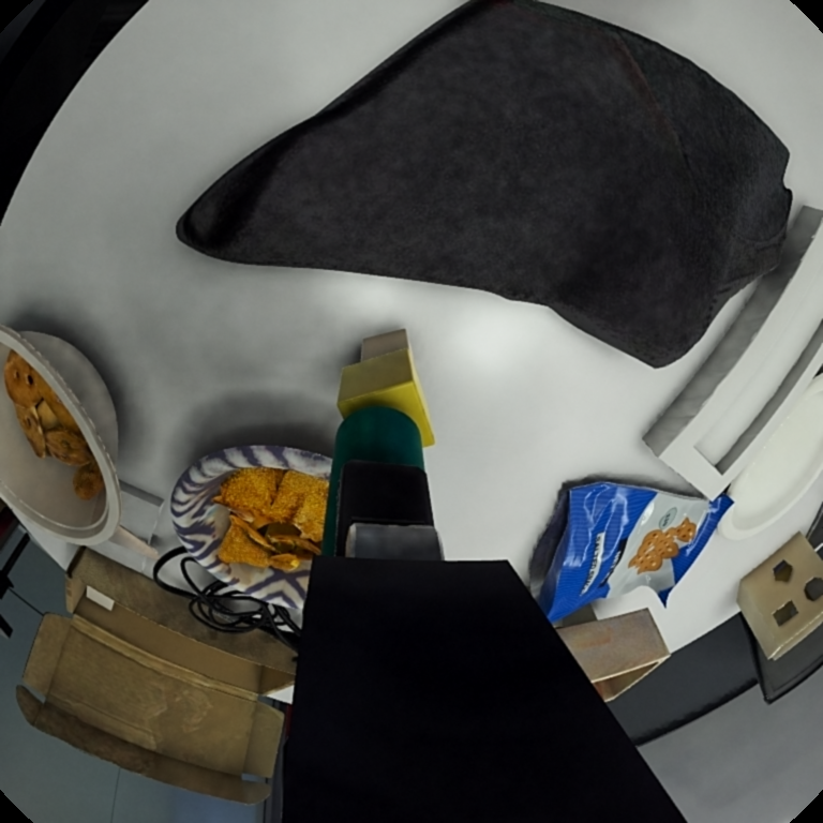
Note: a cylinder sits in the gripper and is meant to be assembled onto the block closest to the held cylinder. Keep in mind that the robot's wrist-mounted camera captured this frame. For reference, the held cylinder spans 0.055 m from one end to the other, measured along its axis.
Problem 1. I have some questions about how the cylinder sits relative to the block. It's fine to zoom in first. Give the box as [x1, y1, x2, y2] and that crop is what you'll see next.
[260, 300, 480, 520]
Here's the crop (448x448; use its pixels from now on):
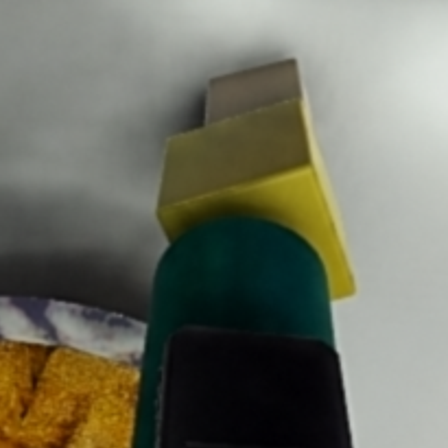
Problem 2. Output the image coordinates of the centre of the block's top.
(259, 256)
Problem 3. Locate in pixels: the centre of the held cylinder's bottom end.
(241, 286)
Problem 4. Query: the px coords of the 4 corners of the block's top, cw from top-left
(152, 211), (316, 165), (357, 297), (210, 336)
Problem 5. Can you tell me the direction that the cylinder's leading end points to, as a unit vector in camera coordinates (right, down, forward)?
[-0.08, -0.59, 0.81]
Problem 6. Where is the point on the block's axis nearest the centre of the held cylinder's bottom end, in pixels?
(259, 279)
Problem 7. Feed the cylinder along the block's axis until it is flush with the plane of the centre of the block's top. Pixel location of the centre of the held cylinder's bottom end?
(241, 263)
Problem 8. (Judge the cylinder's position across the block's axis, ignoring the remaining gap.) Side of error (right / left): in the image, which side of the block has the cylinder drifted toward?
Left
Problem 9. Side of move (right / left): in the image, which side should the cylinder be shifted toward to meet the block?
Right
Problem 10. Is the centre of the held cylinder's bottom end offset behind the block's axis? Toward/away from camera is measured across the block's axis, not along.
yes
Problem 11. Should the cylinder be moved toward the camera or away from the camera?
toward the camera
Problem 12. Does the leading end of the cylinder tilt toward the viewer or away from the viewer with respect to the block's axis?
toward
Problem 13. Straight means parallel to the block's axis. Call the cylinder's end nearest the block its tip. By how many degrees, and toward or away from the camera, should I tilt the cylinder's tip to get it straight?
4 degrees, away from the camera.
